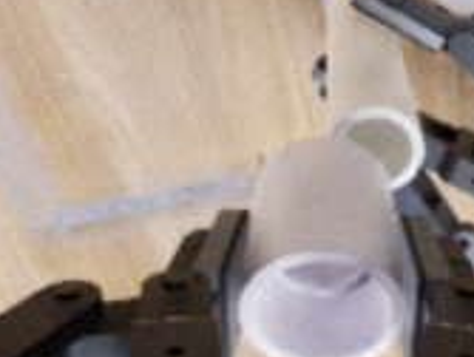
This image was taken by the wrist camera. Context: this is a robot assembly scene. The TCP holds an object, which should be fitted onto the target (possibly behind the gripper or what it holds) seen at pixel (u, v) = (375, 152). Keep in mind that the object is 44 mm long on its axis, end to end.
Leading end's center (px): (323, 194)
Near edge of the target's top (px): (374, 107)
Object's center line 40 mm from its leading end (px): (322, 304)
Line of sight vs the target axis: 30°
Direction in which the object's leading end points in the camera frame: [0.02, -0.60, 0.80]
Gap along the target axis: 18 mm
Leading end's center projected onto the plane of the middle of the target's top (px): (324, 158)
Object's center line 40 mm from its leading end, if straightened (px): (320, 301)
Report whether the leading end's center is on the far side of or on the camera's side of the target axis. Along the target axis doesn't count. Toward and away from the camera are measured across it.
Far side
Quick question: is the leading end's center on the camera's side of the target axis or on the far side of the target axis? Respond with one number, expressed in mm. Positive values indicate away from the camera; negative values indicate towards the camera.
1
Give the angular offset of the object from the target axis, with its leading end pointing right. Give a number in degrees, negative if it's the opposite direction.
0
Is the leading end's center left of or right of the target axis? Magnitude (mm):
Left, 14 mm
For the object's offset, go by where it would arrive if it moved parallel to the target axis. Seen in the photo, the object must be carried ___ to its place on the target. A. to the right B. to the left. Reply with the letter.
A
